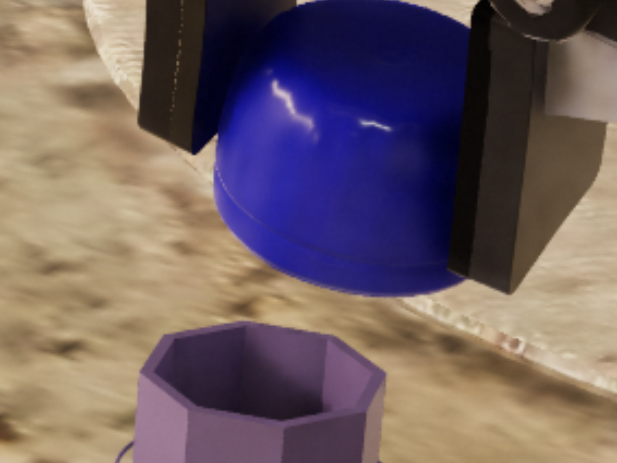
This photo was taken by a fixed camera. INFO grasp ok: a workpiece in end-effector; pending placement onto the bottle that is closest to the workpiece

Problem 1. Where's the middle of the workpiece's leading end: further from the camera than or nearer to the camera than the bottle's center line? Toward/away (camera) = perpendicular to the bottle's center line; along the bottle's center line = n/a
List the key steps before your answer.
Leading end at (354, 220), bottle at (264, 372)
Gap along the axis ≈ 15.9 mm
Pushed straight on, it lands at (341, 357)
Its miss has a component of 22.5 px further from the camera
Scale that way ≈ 3.9 px/mm
Offset = 22.5 / 3.9 = 5.8 mm
=> Further

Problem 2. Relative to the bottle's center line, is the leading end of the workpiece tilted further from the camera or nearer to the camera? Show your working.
If it were straight, the workpiece would be seen about 67° from end-on
It's seen about 59° from end-on
Its top leans 67 - 59 = 8° nearer to the camera, so its leading end points further from the camera
=> Further

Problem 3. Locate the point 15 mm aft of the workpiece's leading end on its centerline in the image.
(381, 100)

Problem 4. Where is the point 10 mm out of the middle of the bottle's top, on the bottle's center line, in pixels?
(271, 286)

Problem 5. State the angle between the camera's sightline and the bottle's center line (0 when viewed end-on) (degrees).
65

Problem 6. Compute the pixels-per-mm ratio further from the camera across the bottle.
3.9

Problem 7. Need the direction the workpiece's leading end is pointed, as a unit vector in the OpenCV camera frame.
[-0.17, 0.82, 0.54]

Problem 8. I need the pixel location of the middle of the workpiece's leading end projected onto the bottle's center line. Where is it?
(276, 234)
